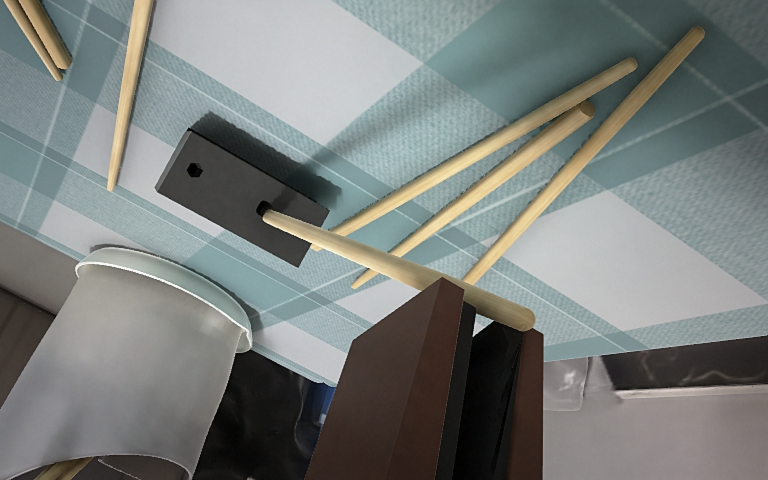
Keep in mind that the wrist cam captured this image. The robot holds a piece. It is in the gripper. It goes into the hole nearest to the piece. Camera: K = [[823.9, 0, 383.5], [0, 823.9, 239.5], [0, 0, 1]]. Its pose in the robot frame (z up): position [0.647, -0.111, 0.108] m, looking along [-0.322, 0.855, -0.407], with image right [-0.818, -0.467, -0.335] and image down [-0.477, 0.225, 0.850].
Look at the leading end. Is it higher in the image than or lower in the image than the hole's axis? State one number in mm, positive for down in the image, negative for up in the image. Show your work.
Leading end at (270, 217), hole at (265, 209)
Gap along the axis ≈ 2.8 mm
Pushed straight in, it lands at (268, 216)
Its miss has a component of 6.9 px down in the image
Scale that way ≈ 2.62 px/mm
Offset = 6.9 / 2.62 = 2.6 mm
Answer: +2.6
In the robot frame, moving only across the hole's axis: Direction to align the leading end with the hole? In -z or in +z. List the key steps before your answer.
Move right ≈ -1.3 mm, along [-0.86, -0.20, -0.47]
Move down in the image ≈ -2.6 mm, along [-0.51, 0.33, 0.79]
z: -1.3 × -0.47 + -2.6 × 0.79 = -1.4 mm
Answer: -z
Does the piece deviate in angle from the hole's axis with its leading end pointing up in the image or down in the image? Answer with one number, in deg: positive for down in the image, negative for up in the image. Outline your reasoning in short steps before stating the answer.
Leading end at (270, 217)
50 mm back along its center line: (297, 228)
If it were straight, that would be at (296, 232)
The difference has a component of 4.1 px up in the image
At about 3.11 px/mm, that's 4.1 / 3.11 = 1.3 mm
Its tail end leans asin(1.3 / 50) = 1° that way, so its leading end points down in the image
Answer: +1
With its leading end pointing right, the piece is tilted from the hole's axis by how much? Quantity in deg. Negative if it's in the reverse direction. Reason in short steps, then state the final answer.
Leading end at (270, 217)
50 mm back along its center line: (297, 228)
If it were straight, that would be at (296, 232)
The difference has a component of 1.6 px right
At about 3.08 px/mm, that's 1.6 / 3.08 = 0.5 mm
Its tail end leans asin(0.5 / 50) = 1° that way, so its leading end points left
Answer: -1
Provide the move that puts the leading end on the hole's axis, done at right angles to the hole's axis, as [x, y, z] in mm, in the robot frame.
[2.5, -0.6, -1.4]
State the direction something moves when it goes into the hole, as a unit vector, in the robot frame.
[0.00, 0.92, -0.39]
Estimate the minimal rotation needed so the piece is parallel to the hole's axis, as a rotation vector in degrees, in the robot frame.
[-2, 0, 0]
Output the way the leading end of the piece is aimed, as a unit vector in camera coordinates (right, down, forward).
[-0.31, -0.10, 0.95]
